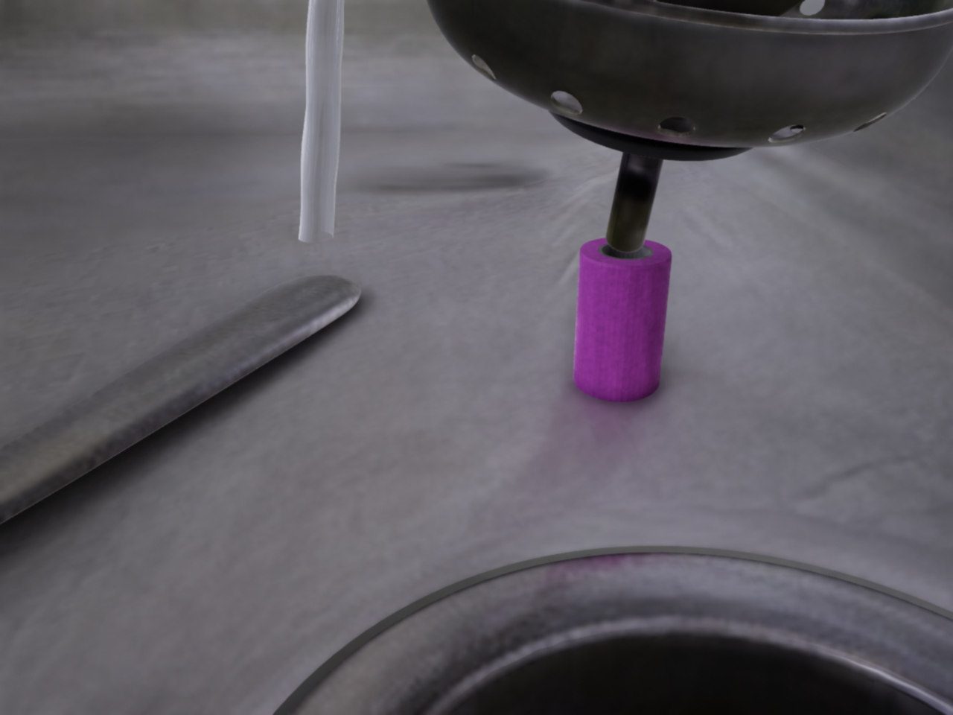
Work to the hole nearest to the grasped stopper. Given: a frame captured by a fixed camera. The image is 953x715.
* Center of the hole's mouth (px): x=625, y=250
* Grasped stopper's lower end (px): x=623, y=245
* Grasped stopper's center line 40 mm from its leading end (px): x=674, y=14
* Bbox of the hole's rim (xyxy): [601, 243, 649, 258]
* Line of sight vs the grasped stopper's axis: 60.2°
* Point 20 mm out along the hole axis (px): x=633, y=143
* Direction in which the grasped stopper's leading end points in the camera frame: [-0.09, 0.78, 0.62]
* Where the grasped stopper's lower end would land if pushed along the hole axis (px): x=621, y=267
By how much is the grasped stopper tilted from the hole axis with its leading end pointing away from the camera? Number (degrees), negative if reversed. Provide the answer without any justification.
12.1
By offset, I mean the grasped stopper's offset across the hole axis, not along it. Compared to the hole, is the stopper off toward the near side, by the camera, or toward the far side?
Toward the near side, 9.4 mm.
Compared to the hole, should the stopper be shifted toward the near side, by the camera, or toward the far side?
Toward the far side, 9.4 mm.
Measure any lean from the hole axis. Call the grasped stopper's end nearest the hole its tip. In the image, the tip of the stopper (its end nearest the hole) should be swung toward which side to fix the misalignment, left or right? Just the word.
right
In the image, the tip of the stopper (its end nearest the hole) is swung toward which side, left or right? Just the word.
left
